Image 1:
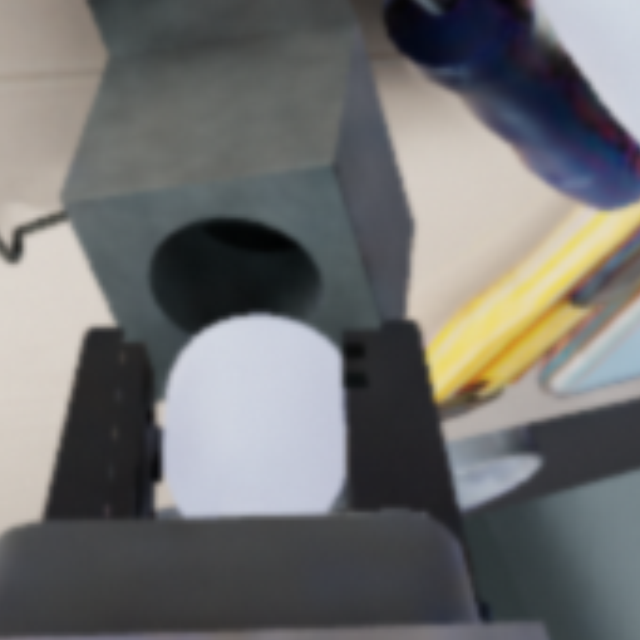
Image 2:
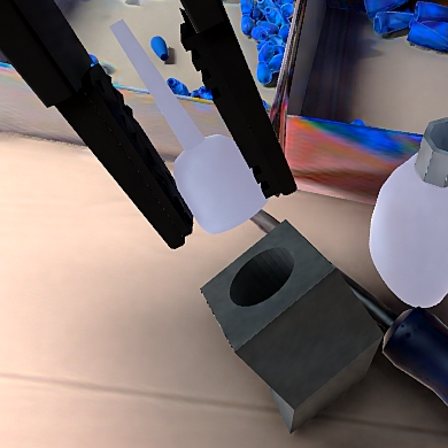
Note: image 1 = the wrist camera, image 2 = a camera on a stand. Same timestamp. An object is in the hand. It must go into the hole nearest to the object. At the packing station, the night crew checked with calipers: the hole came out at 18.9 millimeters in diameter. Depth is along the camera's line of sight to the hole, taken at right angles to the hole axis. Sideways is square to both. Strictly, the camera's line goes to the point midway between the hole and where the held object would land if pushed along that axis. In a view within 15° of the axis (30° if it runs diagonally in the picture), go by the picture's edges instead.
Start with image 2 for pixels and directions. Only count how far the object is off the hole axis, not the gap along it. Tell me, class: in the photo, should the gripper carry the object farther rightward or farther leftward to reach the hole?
It should carry it farther leftward.

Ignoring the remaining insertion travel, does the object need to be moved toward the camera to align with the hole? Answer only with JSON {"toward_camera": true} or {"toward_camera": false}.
{"toward_camera": true}

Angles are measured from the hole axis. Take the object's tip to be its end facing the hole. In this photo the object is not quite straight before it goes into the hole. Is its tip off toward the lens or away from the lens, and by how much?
Toward the lens, 7°

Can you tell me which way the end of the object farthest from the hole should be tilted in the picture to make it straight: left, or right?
Left

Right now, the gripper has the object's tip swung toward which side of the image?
Left
